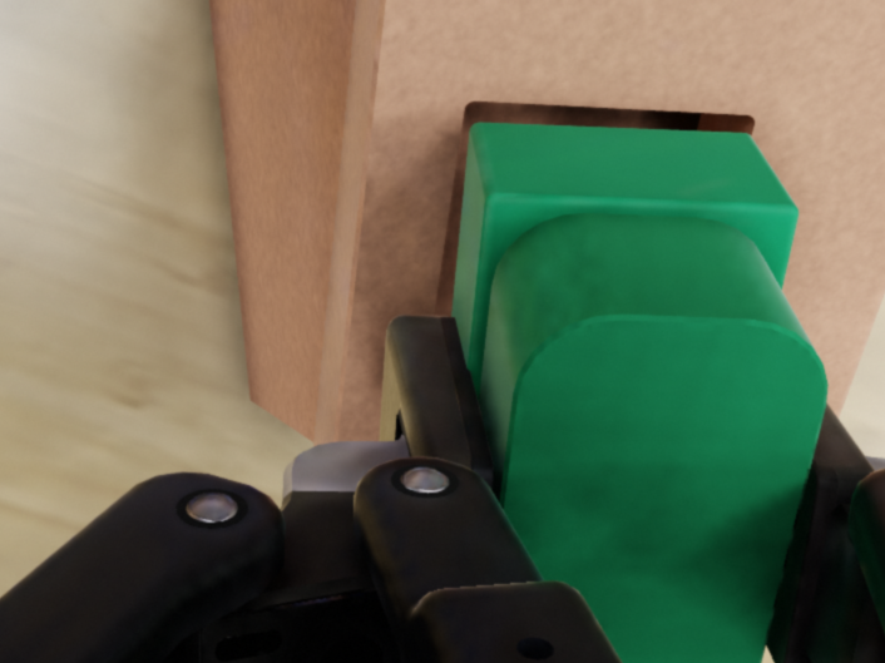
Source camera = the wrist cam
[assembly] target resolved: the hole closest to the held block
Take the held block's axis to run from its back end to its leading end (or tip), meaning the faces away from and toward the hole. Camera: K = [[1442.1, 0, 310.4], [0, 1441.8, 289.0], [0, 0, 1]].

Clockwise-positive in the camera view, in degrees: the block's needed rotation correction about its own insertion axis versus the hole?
1.9°
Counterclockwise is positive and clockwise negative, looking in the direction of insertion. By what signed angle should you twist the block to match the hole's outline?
-1.9°
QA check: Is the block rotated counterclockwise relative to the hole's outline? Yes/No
Yes
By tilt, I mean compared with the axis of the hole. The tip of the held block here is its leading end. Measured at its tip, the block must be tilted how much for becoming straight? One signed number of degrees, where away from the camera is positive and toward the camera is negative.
-6.7°
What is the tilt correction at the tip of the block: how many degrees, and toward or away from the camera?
6.7° toward the camera
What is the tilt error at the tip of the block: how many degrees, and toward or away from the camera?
6.7° away from the camera
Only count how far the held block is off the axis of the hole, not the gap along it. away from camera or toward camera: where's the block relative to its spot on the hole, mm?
toward camera, 1.7 mm
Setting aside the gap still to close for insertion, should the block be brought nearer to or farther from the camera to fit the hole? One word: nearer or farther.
farther
